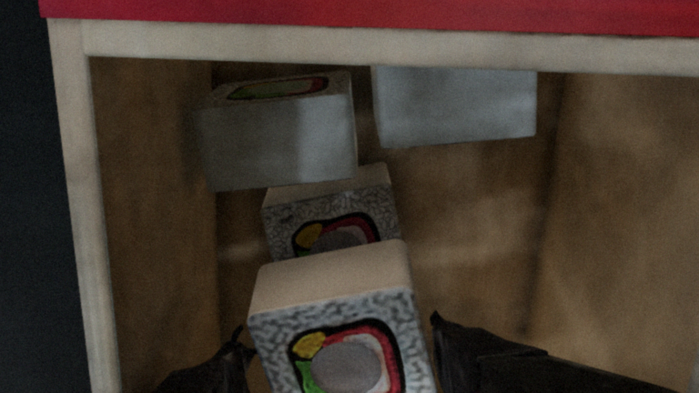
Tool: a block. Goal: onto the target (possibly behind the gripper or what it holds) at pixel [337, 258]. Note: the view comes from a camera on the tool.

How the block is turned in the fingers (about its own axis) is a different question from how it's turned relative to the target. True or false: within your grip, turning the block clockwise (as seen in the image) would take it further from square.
False
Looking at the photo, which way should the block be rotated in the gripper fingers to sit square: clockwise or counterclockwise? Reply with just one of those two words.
clockwise
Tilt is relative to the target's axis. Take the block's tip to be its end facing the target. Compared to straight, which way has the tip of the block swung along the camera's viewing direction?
Toward the camera
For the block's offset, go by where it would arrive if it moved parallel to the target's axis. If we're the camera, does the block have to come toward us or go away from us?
toward us
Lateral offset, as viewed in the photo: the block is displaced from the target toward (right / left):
Right
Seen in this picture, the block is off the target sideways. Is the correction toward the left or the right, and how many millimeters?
Toward the left, 2 mm
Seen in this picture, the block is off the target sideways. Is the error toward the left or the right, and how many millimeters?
Toward the right, 2 mm
